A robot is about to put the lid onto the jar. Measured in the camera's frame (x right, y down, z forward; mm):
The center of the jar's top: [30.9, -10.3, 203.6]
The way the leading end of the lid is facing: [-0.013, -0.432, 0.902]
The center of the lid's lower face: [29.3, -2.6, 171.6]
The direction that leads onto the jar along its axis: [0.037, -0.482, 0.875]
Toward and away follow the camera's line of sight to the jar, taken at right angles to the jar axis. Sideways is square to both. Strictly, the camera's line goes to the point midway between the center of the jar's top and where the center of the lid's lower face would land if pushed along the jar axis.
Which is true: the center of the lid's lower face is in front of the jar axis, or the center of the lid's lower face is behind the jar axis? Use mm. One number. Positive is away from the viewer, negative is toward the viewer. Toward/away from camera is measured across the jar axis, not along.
-8.4
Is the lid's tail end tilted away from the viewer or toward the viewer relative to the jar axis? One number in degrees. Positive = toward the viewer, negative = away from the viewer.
2
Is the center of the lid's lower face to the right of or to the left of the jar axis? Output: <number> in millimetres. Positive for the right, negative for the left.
2.0
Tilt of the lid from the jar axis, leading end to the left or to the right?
left
